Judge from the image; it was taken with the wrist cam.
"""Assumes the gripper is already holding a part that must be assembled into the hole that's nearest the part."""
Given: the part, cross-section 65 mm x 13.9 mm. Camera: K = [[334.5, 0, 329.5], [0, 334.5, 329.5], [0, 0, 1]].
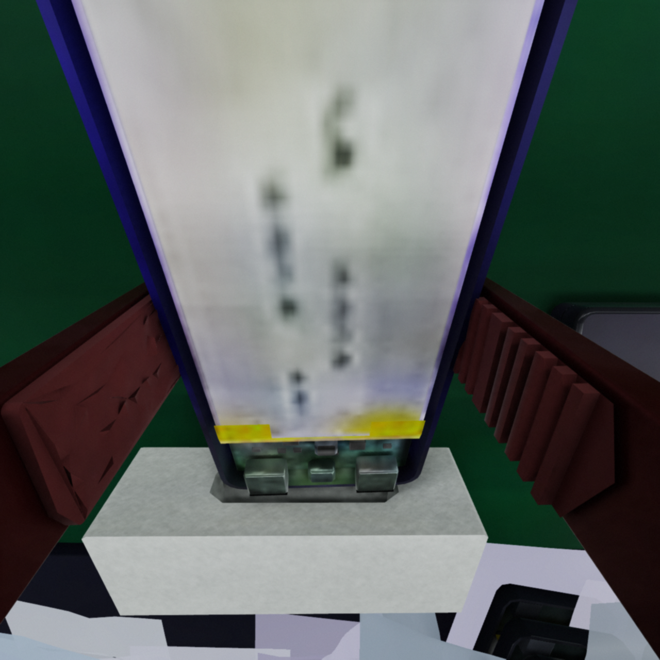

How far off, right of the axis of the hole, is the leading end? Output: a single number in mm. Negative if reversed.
5.9

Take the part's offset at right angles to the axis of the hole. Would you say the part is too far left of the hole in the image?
No

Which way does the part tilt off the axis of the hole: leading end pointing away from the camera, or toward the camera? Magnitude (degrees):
11.9 degrees away

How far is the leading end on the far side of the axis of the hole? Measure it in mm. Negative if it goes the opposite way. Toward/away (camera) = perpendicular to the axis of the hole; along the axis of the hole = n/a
-1.8

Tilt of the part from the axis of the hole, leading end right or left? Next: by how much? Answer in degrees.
1.1 degrees right

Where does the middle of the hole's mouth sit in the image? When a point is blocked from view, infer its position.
x=305, y=483

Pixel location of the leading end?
x=321, y=477

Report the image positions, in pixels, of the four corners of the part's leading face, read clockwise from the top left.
x=239, y=464, x=402, y=459, x=409, y=491, x=233, y=496

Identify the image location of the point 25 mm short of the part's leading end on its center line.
x=320, y=434

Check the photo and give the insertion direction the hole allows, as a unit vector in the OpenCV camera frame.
[-0.01, 0.90, 0.44]

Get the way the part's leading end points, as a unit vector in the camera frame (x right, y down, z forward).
[0.00, 0.79, 0.62]

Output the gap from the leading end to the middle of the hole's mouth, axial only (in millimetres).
5.2

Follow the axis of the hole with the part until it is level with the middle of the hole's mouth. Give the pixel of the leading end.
x=321, y=487
